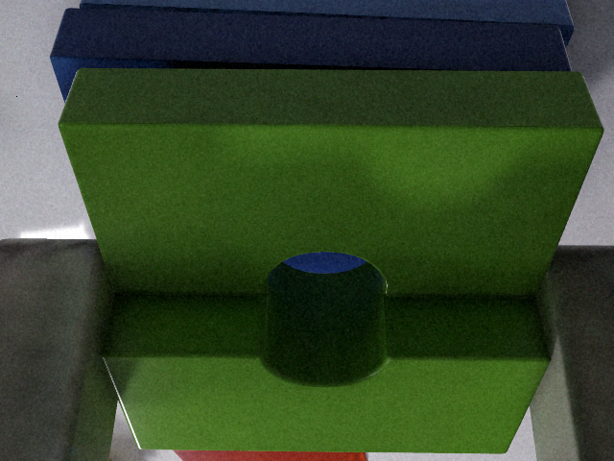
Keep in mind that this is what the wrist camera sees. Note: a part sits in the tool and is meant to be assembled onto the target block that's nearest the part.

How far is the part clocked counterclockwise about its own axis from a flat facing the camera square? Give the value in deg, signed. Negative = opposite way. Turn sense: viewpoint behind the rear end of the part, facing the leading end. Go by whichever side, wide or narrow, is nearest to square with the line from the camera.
-1
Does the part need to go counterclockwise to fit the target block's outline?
No
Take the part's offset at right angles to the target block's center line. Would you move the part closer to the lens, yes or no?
No
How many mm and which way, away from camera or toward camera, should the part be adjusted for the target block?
11.3 mm away from the camera.
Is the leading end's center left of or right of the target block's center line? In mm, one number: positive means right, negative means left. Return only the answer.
3.1
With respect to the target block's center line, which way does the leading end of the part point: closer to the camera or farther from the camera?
Farther
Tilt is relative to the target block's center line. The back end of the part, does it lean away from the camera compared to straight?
No
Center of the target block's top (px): (305, 221)
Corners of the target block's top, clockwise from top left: (43, 54), (579, 72), (465, 323), (132, 314)
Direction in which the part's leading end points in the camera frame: [0.01, -0.75, 0.66]
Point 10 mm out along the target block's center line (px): (304, 271)
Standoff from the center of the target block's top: 11.1 mm
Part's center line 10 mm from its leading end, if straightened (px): (324, 296)
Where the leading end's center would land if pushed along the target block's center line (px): (324, 178)
